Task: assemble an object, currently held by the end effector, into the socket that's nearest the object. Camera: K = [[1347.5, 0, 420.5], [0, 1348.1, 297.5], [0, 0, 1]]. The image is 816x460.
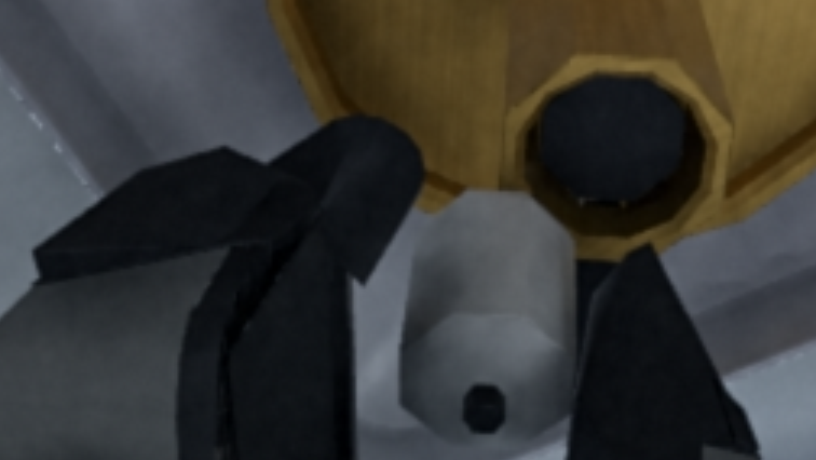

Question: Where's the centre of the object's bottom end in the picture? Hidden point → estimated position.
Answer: (494, 246)

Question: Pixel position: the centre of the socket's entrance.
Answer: (614, 163)

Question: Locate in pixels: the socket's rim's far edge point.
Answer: (613, 247)

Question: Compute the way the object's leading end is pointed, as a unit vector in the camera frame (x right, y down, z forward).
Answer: [0.08, -0.60, 0.79]

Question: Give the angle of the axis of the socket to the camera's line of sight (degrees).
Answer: 27°

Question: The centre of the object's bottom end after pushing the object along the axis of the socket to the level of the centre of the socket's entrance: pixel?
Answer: (495, 239)

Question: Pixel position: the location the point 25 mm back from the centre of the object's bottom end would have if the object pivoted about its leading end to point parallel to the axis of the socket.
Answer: (486, 387)

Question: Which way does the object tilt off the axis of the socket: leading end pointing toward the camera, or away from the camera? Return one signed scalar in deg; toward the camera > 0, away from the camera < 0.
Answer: 5

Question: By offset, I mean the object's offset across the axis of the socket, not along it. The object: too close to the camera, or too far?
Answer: Too far

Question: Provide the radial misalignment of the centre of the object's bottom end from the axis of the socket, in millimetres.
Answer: 15 mm
